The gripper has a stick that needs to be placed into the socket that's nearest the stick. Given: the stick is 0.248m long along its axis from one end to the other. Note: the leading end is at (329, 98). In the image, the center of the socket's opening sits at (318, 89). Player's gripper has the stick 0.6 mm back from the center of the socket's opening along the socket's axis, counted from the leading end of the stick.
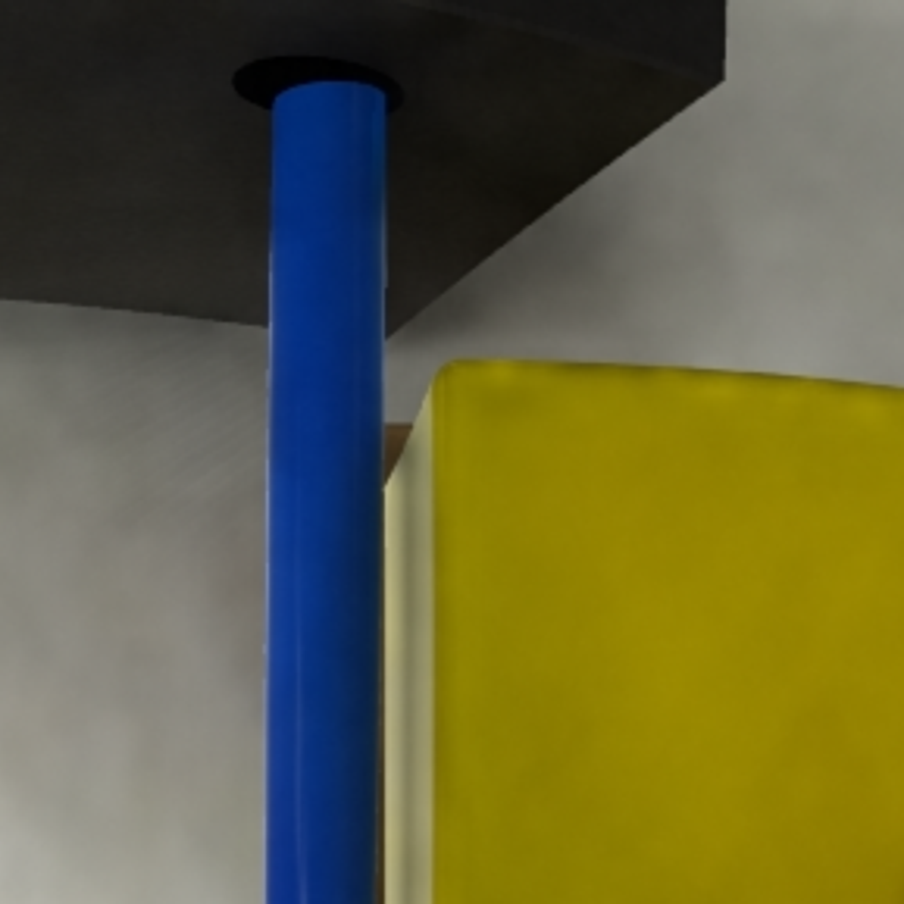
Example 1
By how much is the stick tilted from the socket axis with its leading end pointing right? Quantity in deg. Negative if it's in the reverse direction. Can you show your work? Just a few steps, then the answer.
Leading end at (329, 98)
50 mm back along its center line: (331, 770)
If it were straight, that would be at (253, 767)
The difference has a component of 77.6 px right
At about 14.08 px/mm, that's 77.6 / 14.08 = 5.5 mm
Its tail end leans asin(5.5 / 50) = 6° that way, so its leading end points left
=> -6
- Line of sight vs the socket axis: 65°
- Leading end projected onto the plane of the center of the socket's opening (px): (330, 91)
